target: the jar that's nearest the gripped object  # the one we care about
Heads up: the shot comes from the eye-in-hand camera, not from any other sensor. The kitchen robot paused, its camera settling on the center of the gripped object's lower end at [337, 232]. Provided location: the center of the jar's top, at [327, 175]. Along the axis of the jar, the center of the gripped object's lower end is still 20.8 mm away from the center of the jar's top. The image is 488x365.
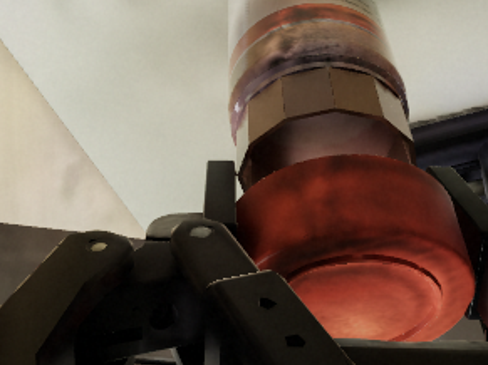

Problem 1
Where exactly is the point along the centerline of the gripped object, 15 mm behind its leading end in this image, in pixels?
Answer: [347, 287]

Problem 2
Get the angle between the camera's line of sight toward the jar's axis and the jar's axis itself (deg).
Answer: 48.6

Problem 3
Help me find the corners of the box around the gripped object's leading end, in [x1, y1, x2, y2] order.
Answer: [224, 153, 453, 295]

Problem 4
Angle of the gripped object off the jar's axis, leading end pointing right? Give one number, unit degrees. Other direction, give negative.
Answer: -0.6

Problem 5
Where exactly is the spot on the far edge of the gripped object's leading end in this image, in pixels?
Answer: [347, 294]

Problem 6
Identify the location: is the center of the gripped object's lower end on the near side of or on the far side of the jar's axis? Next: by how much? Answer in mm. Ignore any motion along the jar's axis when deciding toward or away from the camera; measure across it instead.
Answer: 2.4 mm to the near side

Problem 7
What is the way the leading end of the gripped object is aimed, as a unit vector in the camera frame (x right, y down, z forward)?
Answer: [-0.01, -0.64, 0.77]

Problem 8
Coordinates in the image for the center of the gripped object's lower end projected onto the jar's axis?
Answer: [337, 238]

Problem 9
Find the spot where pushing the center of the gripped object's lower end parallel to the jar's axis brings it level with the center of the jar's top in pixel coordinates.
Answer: [327, 168]

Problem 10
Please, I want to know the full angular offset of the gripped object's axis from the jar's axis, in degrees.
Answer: 0.6
